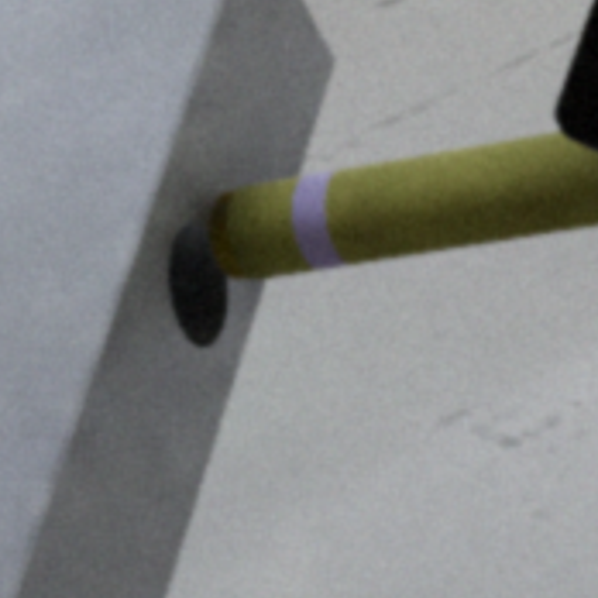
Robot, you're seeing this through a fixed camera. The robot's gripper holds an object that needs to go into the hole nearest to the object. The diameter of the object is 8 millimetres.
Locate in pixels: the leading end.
[228, 237]

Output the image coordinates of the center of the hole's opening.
[198, 284]

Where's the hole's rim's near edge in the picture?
[169, 288]

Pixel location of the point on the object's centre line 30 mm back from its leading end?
[556, 181]

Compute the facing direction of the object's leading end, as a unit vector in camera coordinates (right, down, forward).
[-0.87, 0.11, 0.48]

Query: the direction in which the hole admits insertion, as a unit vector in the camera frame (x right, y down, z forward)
[-0.88, 0.08, 0.47]

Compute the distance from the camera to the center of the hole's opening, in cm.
30.3 cm

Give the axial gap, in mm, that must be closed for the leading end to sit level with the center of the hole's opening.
1 mm

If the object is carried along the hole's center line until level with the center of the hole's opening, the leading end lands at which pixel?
[222, 237]

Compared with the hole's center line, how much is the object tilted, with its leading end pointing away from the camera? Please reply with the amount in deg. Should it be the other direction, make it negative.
1

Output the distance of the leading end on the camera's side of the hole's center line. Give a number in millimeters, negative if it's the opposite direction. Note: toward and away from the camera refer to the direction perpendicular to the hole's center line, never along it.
-5

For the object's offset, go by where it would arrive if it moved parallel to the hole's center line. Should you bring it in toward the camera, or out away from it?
In toward the camera

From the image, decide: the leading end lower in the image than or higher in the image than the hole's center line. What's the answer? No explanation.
Higher

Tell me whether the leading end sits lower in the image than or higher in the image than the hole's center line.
Higher

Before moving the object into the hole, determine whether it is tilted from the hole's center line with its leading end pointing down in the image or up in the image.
Down

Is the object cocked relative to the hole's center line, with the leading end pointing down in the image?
Yes
